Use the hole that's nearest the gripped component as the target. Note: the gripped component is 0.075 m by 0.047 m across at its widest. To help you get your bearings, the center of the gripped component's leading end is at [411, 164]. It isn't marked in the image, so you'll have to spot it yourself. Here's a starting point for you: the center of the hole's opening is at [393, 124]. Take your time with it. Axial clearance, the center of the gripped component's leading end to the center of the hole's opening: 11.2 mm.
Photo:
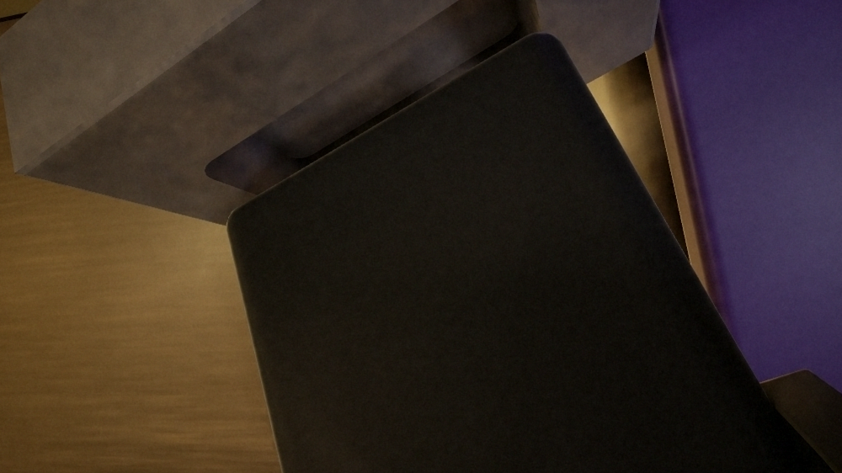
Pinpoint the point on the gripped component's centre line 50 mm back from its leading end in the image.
[494, 375]

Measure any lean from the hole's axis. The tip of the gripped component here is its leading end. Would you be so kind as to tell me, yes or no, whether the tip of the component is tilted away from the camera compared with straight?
Yes

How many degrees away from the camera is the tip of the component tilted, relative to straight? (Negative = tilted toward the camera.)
3°

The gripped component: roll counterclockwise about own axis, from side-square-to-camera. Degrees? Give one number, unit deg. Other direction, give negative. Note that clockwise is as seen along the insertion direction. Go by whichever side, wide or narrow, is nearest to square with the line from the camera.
14

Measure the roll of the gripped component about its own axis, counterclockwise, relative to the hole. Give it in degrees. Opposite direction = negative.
1

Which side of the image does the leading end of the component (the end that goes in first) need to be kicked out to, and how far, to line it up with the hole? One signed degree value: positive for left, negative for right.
2°

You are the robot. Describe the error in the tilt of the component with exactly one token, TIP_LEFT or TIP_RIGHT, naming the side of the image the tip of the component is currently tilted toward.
TIP_RIGHT

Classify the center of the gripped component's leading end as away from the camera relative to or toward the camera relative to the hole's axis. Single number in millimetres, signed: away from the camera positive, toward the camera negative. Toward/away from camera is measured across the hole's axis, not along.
0
